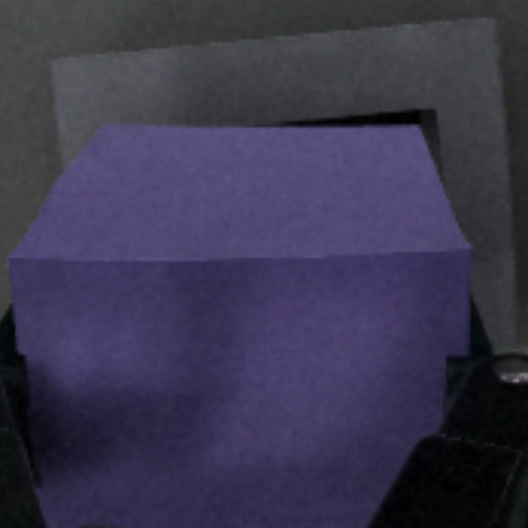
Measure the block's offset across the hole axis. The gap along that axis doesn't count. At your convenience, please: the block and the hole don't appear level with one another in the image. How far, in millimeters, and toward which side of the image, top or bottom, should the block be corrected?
Toward the bottom, 3 mm
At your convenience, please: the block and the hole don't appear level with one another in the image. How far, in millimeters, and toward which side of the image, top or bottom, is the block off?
Toward the top, 3 mm
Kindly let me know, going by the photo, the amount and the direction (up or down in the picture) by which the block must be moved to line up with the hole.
Down, 3 mm
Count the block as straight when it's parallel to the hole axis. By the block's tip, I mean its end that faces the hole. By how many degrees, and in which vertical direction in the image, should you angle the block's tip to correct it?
9° down
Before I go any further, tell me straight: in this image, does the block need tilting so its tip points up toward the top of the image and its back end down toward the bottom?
No
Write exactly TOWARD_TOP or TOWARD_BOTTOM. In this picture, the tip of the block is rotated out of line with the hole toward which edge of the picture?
TOWARD_TOP
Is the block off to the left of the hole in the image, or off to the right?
It's off to the left.
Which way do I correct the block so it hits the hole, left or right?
right
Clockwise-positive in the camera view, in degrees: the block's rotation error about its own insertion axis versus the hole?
5°
